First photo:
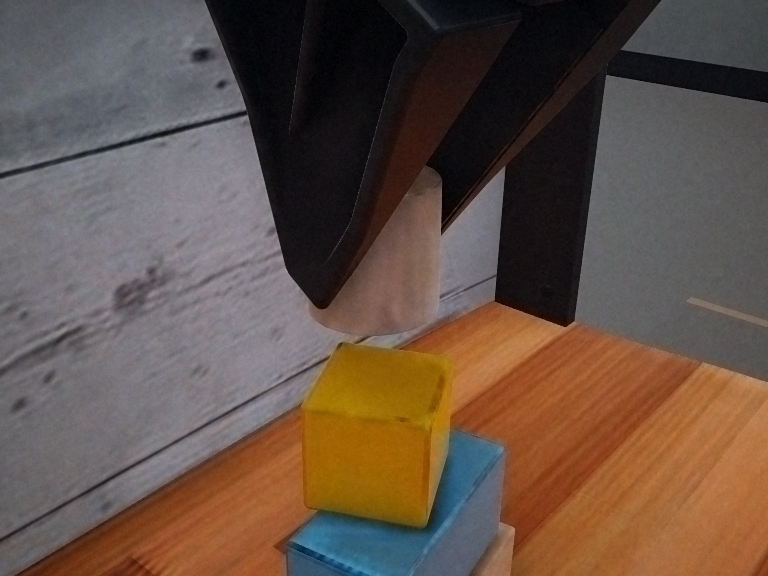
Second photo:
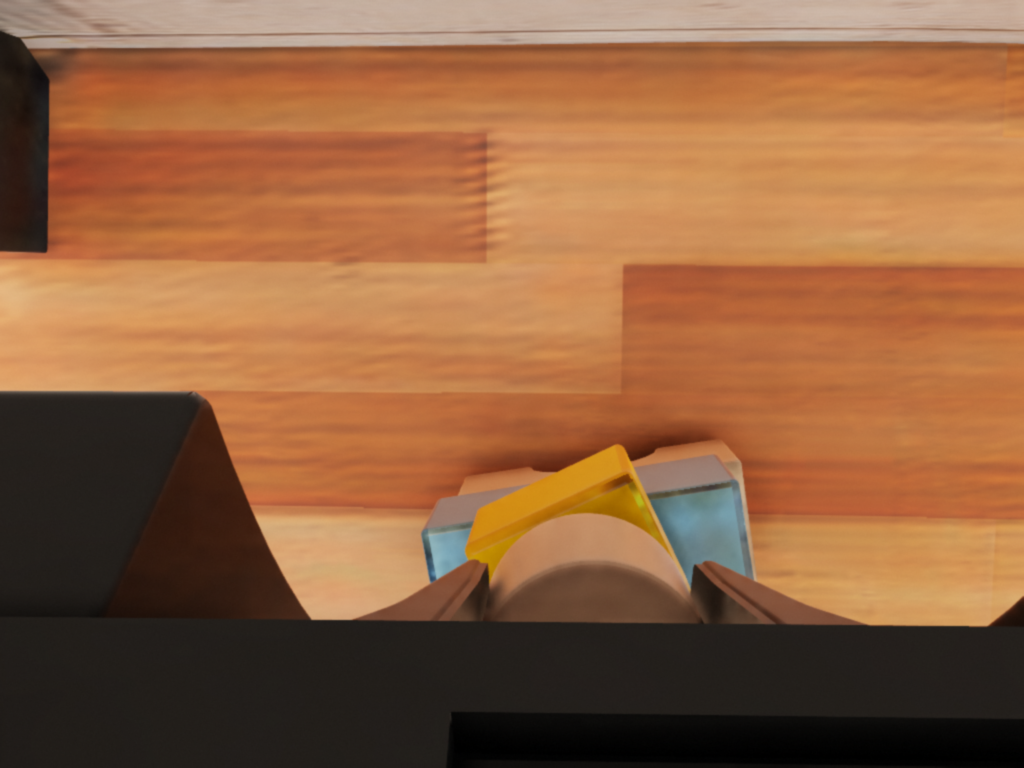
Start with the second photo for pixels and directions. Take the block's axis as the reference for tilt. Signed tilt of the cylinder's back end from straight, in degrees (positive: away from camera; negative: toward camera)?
-2°

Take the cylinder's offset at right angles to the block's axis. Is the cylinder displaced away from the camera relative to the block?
No

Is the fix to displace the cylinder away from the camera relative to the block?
Yes

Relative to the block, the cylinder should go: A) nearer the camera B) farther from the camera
B
